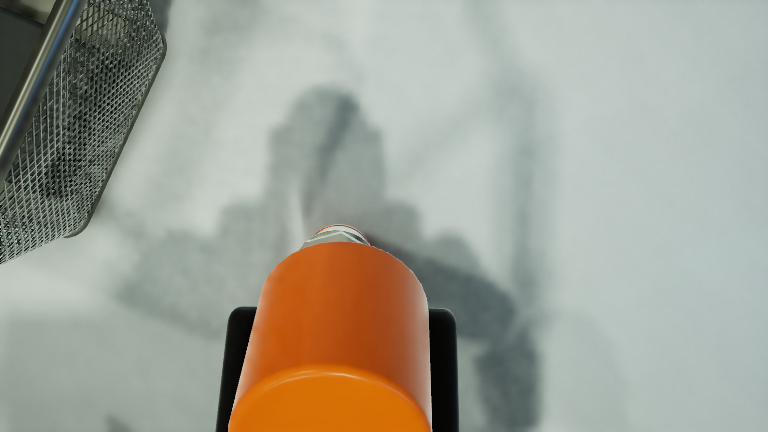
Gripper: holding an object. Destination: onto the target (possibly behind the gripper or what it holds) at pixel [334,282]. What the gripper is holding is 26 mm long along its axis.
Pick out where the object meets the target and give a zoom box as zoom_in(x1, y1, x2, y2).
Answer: zoom_in(210, 82, 560, 432)
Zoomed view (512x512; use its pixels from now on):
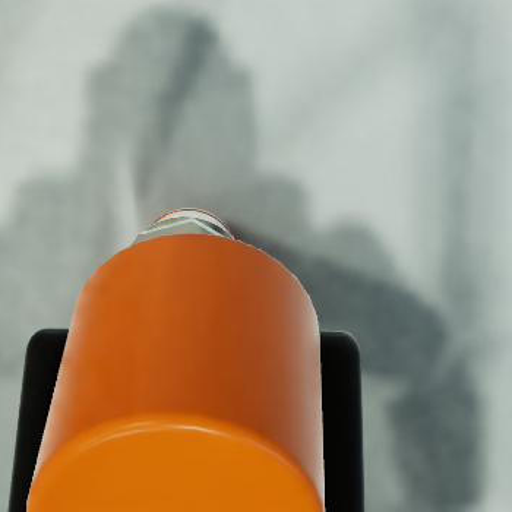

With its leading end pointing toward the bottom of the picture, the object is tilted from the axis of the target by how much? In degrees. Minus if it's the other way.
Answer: -32

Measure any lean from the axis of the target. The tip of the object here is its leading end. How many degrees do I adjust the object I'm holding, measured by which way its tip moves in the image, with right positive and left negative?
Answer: -3°

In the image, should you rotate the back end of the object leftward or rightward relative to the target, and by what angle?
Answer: Rightward, 3°
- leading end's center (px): [196, 330]
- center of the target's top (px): [182, 293]
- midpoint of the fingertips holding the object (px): [195, 359]
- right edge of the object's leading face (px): [319, 334]
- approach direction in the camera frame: [-0.04, 0.01, 1.00]
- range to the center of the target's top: 16.3 cm

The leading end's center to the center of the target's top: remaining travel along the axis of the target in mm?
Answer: Unclear from nearly end-on: about 26 to 44 mm. A look from the side would help.
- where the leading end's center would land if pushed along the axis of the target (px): [199, 298]
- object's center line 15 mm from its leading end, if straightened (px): [194, 348]
